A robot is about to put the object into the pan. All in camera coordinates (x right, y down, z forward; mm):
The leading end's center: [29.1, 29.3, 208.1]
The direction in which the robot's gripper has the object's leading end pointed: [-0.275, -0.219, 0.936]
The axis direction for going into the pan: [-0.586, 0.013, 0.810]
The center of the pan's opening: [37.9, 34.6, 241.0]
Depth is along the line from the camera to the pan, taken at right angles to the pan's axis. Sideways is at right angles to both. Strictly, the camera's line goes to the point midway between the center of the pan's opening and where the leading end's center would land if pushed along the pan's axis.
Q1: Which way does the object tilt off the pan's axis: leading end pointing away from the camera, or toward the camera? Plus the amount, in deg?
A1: 17 degrees away
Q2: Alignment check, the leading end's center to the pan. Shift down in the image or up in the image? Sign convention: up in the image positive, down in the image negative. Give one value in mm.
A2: 0.0
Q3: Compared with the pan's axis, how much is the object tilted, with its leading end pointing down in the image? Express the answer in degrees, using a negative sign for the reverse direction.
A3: -17
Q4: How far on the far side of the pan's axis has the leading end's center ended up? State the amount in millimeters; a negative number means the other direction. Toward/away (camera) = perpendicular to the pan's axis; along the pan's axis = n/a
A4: -26.9
